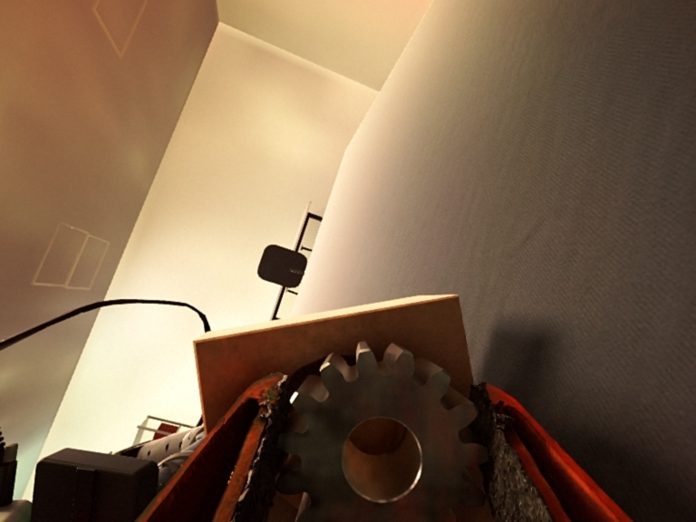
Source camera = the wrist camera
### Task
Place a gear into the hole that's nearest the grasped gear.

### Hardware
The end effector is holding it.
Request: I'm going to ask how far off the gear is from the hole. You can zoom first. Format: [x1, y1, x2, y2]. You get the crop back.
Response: [150, 212, 460, 522]
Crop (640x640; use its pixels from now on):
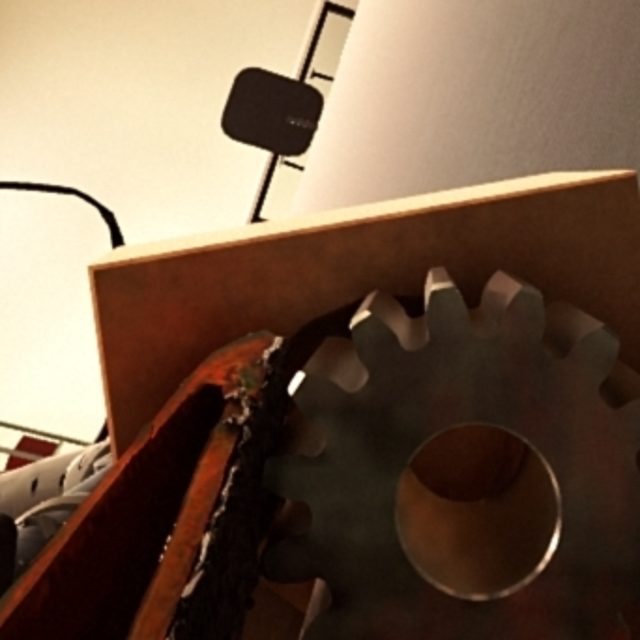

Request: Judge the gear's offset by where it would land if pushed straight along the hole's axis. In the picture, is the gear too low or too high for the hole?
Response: It's too high in the picture.

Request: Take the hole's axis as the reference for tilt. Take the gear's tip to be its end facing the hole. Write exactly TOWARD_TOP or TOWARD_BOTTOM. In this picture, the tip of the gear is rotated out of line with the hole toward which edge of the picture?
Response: TOWARD_BOTTOM

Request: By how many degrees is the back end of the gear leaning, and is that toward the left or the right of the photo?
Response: 14°, toward the left.

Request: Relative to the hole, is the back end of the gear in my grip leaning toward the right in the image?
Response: No

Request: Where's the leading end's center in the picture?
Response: [463, 437]

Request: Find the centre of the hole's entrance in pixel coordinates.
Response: [393, 459]

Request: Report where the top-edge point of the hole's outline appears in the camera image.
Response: [393, 293]

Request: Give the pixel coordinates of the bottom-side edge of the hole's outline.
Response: [393, 632]

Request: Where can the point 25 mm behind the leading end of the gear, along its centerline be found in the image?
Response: [477, 509]

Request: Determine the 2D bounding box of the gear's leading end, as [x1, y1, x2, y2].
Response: [298, 266, 631, 616]

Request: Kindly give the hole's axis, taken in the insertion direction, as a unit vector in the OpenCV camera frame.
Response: [-0.23, 0.10, 0.97]

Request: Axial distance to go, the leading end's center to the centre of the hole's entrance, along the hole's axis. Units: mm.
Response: 7.9 mm

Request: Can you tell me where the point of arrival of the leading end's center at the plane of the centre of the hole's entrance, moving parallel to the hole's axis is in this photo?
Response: [446, 419]
